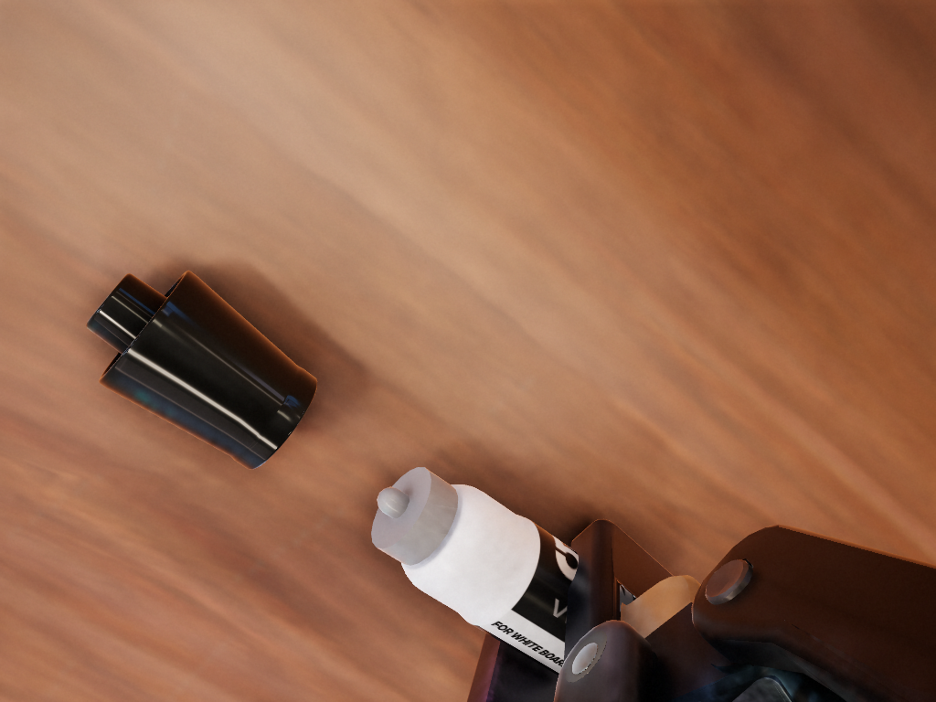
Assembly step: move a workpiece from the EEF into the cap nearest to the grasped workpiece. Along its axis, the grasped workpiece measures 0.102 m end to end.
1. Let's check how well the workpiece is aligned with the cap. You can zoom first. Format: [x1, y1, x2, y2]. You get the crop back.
[230, 182, 750, 702]
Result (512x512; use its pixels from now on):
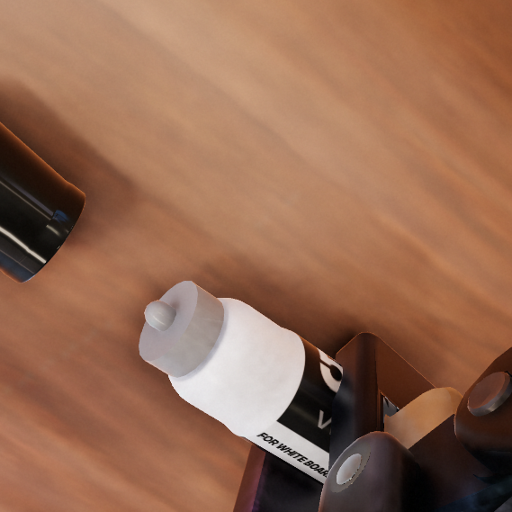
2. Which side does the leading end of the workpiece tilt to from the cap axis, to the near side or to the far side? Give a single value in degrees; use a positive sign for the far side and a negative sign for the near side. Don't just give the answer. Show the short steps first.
Leading end at [147, 307]
30 mm back along its center line: [296, 402]
If it were straight, that would be at [297, 413]
The difference has a component of 6.5 px to the far side
At about 3.57 px/mm, that's 6.5 / 3.57 = 1.8 mm
Its tail end leans asin(1.8 / 30) = 3° that way, so its leading end points to the near side
=> -3
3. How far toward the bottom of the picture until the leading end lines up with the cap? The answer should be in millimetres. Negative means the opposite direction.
-0.1
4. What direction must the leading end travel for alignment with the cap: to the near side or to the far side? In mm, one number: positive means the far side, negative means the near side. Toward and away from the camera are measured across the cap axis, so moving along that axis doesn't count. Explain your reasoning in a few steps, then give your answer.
Leading end at [147, 307], cap at [51, 238]
Gap along the axis ≈ 15.4 mm
Pushed straight in, it lands at [60, 245]
Its miss has a component of 10.9 px to the near side
Scale that way ≈ 1.65 px/mm
Offset = 10.9 / 1.65 = 6.6 mm
=> 6.6
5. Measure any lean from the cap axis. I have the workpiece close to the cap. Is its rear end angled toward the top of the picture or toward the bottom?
Top
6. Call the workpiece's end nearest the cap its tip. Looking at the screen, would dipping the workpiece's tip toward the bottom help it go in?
No
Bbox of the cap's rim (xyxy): [20, 198, 83, 279]
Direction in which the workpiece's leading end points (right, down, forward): [-0.73, -0.56, -0.40]
